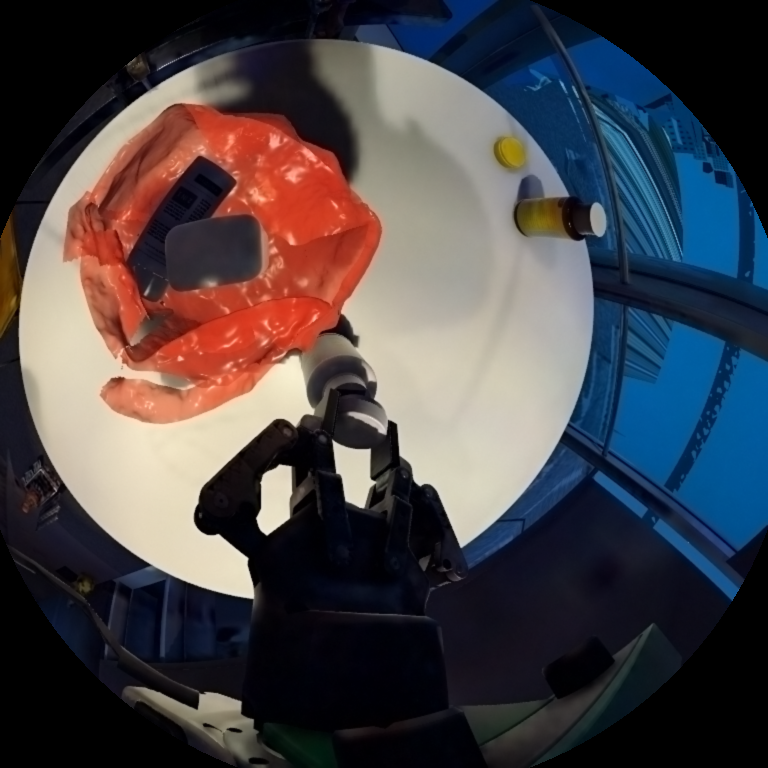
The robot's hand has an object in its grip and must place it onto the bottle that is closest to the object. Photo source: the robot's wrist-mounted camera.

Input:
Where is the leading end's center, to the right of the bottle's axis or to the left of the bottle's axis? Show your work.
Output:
Leading end at (358, 413), bottle at (349, 403)
Gap along the axis ≈ 14.8 mm
Pushed straight on, it lands at (353, 402)
Its miss has a component of 3.7 px to the right
Scale that way ≈ 1.42 px/mm
Offset = 3.7 / 1.42 = 2.6 mm
Final answer: right

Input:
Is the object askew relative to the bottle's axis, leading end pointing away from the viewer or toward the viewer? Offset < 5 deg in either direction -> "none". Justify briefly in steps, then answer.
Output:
Leading end at (358, 413)
10 mm back along its center line: (356, 425)
If it were straight, that would be at (362, 421)
The difference has a component of 2.0 px away from the viewer
At about 1.28 px/mm, that's 2.0 / 1.28 = 1.6 mm
Its rear end leans asin(1.6 / 10) = 9° that way, so its leading end points toward the viewer
Final answer: toward

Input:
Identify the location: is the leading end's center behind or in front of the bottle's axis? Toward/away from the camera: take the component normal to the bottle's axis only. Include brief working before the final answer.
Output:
Leading end at (358, 413), bottle at (349, 403)
Gap along the axis ≈ 14.8 mm
Pushed straight on, it lands at (353, 402)
Its miss has a component of 1.5 px away from the viewer
Scale that way ≈ 1.22 px/mm
Offset = 1.5 / 1.22 = 1.2 mm
Final answer: behind
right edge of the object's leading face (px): (385, 411)
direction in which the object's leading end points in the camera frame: [0.10, -0.69, 0.71]
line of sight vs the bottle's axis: 31 deg
